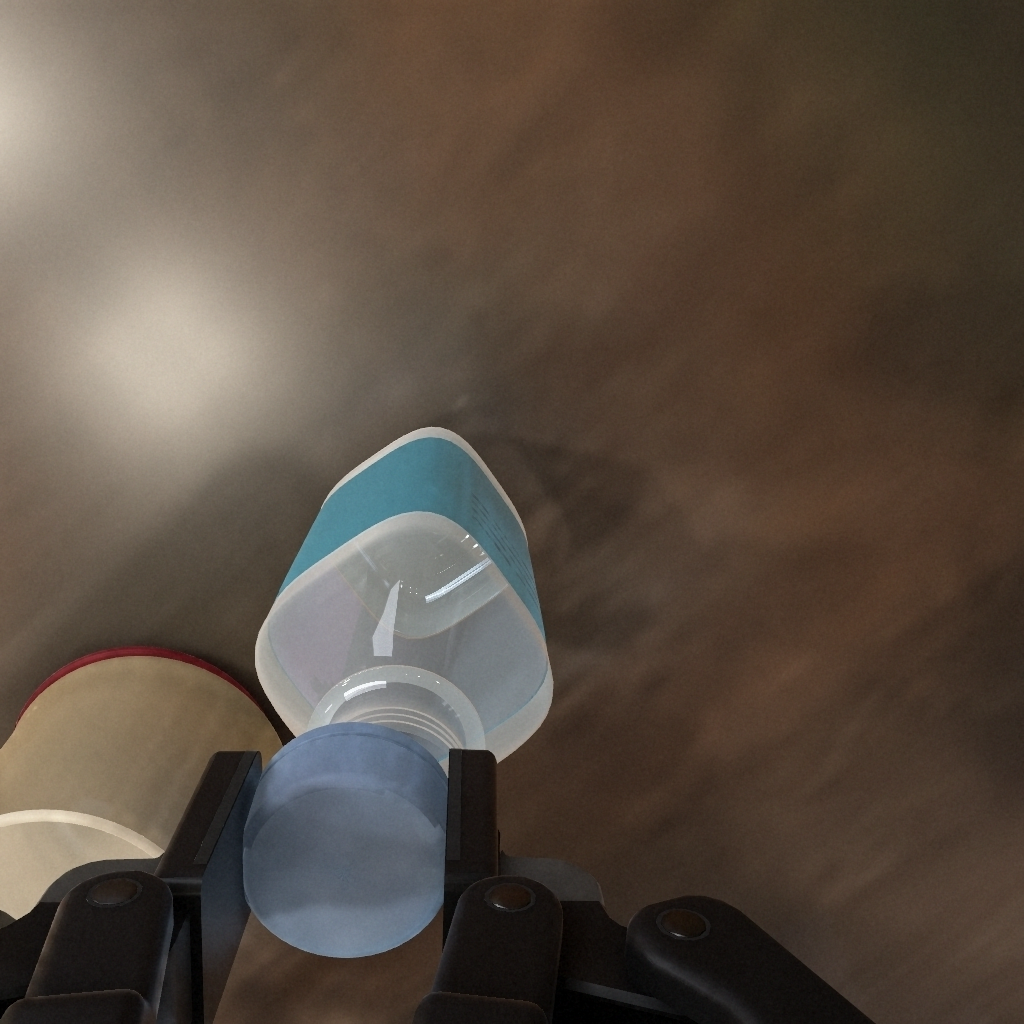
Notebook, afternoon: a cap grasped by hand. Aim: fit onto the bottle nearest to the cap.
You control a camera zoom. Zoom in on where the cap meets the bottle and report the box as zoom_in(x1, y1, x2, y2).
zoom_in(200, 600, 570, 970)
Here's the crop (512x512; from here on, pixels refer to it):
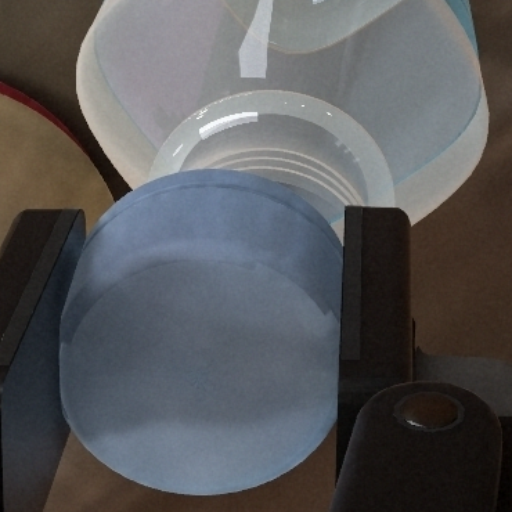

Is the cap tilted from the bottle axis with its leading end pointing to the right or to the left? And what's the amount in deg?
Left, 1°

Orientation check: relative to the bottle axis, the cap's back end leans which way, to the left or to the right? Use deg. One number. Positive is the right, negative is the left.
1

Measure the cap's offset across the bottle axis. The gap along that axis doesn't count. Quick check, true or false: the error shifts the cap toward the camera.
True

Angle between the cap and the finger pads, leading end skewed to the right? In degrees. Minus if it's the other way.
-1

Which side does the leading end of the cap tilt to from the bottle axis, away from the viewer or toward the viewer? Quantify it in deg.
Toward, 1°

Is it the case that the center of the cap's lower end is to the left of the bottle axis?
Yes
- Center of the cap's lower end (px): [214, 291]
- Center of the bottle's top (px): [261, 274]
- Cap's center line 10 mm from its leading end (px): [205, 344]
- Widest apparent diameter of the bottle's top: 227 px
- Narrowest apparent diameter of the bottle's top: 198 px
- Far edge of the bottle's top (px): [245, 371]
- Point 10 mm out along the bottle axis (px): [255, 321]
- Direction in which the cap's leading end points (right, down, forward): [-0.05, -0.29, 0.96]
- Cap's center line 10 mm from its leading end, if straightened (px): [204, 342]
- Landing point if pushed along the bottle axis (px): [222, 247]
